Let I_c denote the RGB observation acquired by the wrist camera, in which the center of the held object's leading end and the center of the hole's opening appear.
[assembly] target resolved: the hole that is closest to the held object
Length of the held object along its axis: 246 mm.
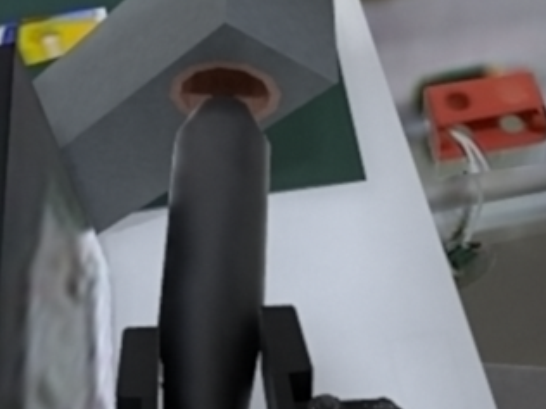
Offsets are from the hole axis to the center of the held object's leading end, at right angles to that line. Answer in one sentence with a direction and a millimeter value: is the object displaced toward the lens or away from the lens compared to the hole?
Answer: It is displaced 5.4 mm toward the lens.
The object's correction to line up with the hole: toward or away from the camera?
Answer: Away
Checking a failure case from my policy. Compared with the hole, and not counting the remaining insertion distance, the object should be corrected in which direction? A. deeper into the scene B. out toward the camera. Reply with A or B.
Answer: A
